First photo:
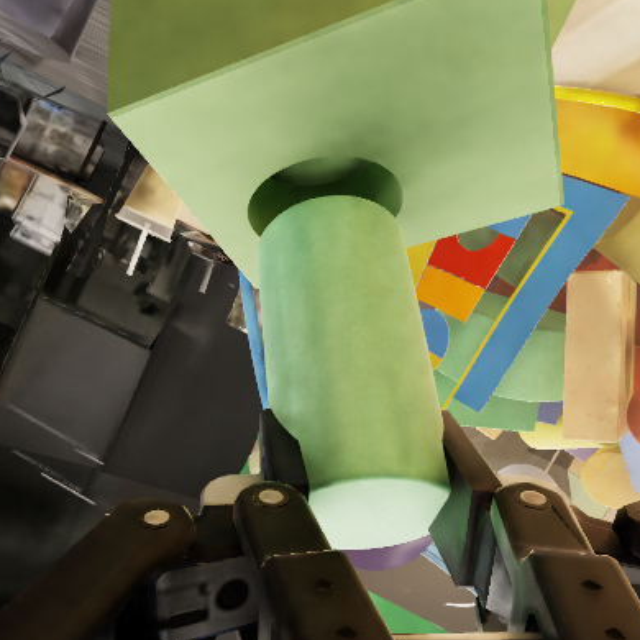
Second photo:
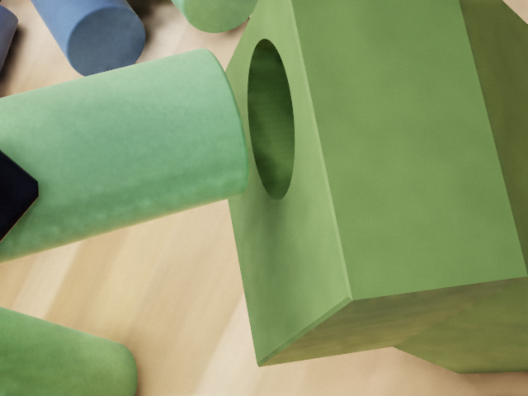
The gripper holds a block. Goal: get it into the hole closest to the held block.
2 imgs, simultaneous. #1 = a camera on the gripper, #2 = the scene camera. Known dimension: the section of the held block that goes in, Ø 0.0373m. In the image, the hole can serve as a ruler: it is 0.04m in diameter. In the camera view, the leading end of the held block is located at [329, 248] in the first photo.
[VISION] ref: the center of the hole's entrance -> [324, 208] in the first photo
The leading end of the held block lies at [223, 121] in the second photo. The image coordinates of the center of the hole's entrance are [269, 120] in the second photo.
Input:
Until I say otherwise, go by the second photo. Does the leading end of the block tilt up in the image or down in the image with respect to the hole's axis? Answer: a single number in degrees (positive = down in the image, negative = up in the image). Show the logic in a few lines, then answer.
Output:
Leading end at [223, 121]
30 mm back along its center line: [105, 152]
If it were straight, that would be at [101, 132]
The difference has a component of 20.3 px down in the image
At about 4.2 px/mm, that's 20.3 / 4.2 = 4.8 mm
Its back end leans asin(4.8 / 30) = 9° that way, so its leading end points up in the image
Answer: -9
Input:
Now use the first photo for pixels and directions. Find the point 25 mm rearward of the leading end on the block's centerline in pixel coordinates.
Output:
[339, 327]
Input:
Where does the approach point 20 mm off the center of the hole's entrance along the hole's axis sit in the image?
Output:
[331, 275]
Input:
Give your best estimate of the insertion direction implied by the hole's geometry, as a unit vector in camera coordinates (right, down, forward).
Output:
[-0.05, -0.92, 0.39]
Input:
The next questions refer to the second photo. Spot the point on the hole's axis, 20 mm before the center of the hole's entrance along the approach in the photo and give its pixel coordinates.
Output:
[191, 127]
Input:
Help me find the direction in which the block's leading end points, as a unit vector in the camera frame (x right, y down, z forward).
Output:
[0.93, -0.26, 0.26]
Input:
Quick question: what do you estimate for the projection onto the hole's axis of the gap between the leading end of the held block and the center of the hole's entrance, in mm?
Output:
11.7
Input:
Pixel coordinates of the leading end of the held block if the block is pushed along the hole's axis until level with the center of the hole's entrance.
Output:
[269, 117]
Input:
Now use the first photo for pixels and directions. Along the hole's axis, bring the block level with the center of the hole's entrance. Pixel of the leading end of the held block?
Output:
[324, 210]
